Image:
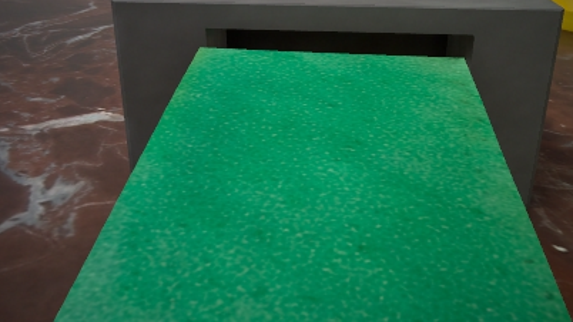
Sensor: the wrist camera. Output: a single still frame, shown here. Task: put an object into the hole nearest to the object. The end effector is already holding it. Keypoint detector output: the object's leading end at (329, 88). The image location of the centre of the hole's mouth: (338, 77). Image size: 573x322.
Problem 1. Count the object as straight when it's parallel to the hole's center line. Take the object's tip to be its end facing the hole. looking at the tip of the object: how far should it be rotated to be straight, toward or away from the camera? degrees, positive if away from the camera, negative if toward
+6.0°
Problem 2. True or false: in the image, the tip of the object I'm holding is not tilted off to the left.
True
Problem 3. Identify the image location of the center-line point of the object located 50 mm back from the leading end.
(324, 202)
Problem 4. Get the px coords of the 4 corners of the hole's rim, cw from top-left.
(205, 28), (474, 33), (463, 123), (210, 117)
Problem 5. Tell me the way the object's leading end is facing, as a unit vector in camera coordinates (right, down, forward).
[0.05, -0.49, 0.87]
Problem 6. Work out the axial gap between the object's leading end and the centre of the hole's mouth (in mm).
9.0 mm
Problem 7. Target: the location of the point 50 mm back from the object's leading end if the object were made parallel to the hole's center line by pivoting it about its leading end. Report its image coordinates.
(331, 180)
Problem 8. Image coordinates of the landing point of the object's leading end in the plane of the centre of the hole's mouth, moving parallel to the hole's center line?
(329, 77)
